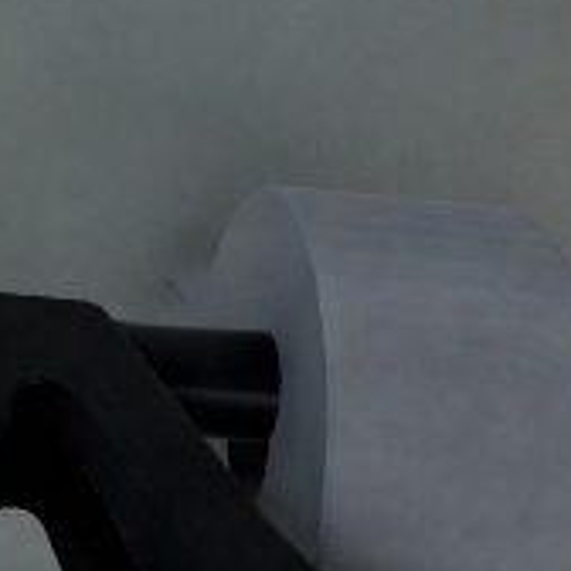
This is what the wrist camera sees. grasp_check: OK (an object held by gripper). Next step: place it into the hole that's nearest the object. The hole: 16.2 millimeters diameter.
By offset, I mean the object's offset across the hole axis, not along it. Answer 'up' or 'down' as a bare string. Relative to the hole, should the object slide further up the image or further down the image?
down

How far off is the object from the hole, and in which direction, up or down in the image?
4.5 mm up

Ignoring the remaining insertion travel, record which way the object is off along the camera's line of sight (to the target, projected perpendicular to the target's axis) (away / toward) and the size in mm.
Toward, 6.2 mm
